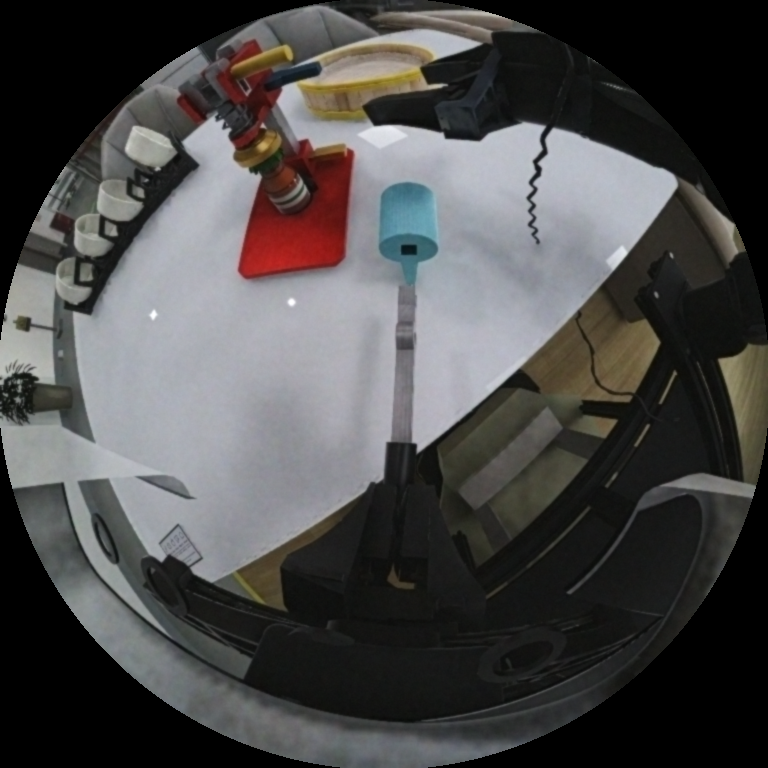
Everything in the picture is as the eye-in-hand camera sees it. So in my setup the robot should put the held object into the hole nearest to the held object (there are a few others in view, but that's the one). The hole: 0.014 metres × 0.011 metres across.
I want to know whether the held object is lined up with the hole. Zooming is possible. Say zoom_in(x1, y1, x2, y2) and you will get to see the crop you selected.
zoom_in(330, 210, 470, 350)
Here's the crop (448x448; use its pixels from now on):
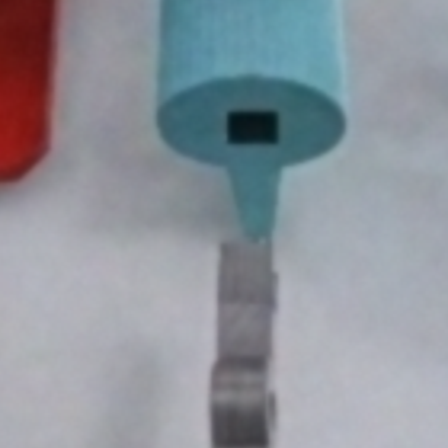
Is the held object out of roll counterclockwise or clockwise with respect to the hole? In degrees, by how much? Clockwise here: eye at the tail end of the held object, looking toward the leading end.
counterclockwise, 6°
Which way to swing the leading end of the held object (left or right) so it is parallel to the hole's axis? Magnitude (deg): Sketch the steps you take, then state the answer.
Leading end at (250, 259)
30 mm back along its center line: (245, 394)
If it were straight, that would be at (248, 405)
The difference has a component of 2.9 px left
At about 5.32 px/mm, that's 2.9 / 5.32 = 0.5 mm
Its tail end leans asin(0.5 / 30) = 1° that way, so its leading end points right
Final answer: left, 1°
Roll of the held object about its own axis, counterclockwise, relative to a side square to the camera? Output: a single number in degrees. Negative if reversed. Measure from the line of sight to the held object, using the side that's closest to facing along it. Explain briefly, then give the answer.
Across its leading end, its midline runs from (225, 260) to (275, 258)
Square to the camera, that would run from (224, 258) to (275, 260)
So it's rolled about 8° counterclockwise
Final answer: 8
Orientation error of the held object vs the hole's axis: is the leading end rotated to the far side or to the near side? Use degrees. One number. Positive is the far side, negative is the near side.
13
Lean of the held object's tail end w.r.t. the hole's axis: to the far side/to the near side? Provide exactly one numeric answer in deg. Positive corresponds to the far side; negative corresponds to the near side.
-13
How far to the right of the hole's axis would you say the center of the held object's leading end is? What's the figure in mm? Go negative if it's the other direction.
-0.3
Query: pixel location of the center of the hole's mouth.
(251, 128)
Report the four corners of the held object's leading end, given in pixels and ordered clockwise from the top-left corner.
(220, 242), (271, 240), (278, 275), (230, 277)
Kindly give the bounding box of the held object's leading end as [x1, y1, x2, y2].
[220, 240, 278, 277]
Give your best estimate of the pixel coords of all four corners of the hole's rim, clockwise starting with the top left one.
(223, 111), (277, 111), (277, 143), (227, 143)
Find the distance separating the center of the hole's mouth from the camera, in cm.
18.7 cm
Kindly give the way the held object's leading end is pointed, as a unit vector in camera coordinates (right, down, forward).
[0.06, -0.97, 0.23]
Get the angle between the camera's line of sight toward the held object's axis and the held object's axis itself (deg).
56°
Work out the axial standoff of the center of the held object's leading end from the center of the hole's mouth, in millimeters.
31.0 mm
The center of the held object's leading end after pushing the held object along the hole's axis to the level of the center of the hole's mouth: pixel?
(250, 126)
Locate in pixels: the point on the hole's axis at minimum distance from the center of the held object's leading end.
(251, 260)
